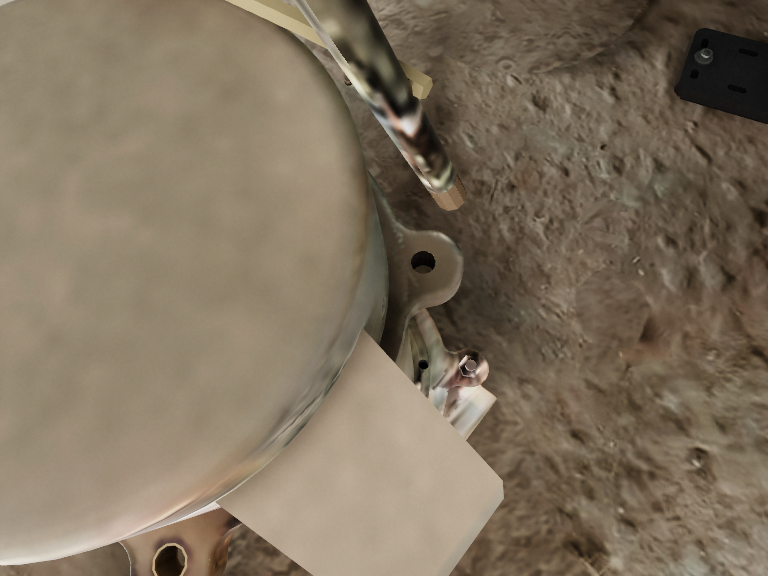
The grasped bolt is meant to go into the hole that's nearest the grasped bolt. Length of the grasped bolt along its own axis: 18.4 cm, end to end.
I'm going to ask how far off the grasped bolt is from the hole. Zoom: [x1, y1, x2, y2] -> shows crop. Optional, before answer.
[400, 60, 660, 320]
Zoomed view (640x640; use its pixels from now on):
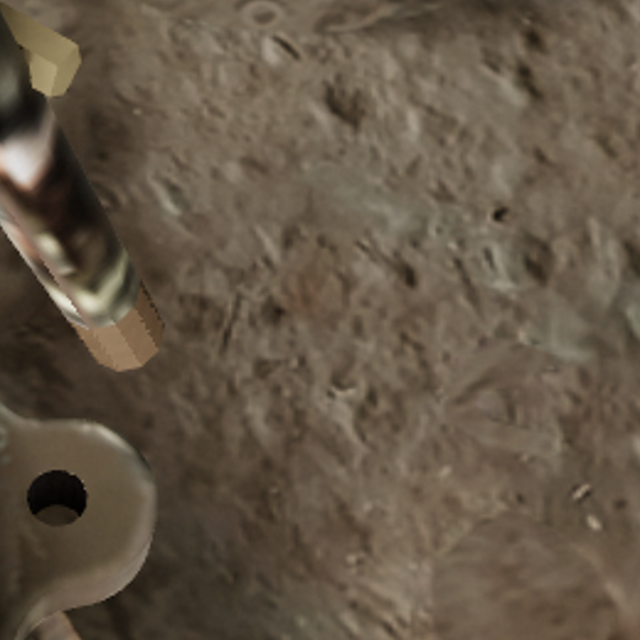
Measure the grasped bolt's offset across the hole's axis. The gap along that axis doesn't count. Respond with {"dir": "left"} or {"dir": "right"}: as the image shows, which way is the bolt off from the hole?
{"dir": "right"}
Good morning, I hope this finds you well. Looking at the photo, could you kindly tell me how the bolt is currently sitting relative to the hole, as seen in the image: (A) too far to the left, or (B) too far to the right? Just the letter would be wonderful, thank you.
B
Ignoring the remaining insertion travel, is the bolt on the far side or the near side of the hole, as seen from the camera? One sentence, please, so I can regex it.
It is on the near side.
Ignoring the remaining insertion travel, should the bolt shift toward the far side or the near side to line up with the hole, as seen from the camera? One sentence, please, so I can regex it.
It should shift toward the far side.
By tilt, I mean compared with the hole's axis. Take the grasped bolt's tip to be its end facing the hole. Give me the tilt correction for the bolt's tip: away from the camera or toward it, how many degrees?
Toward the camera, 6°
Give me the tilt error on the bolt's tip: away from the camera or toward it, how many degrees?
Away from the camera, 6°
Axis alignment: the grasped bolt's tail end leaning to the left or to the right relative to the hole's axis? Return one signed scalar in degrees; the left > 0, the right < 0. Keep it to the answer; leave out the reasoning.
17
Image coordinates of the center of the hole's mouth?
(57, 498)
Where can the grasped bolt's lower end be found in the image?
(128, 337)
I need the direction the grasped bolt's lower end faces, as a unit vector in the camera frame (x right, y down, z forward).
[0.37, 0.21, 0.90]
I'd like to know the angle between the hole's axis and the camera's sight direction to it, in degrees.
21 degrees
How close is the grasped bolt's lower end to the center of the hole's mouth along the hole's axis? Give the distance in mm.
35 mm
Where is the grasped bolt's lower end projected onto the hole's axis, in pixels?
(60, 321)
